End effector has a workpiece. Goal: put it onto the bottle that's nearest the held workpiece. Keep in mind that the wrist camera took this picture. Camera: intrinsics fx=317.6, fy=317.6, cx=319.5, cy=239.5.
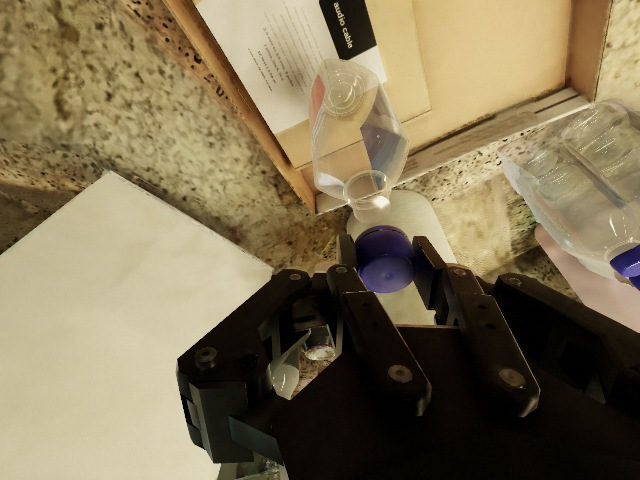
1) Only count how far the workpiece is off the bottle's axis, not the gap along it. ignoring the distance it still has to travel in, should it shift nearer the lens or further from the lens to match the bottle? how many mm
further from the lens, 3.5 mm
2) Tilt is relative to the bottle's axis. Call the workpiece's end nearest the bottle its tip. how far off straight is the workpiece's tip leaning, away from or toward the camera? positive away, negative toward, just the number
+8°
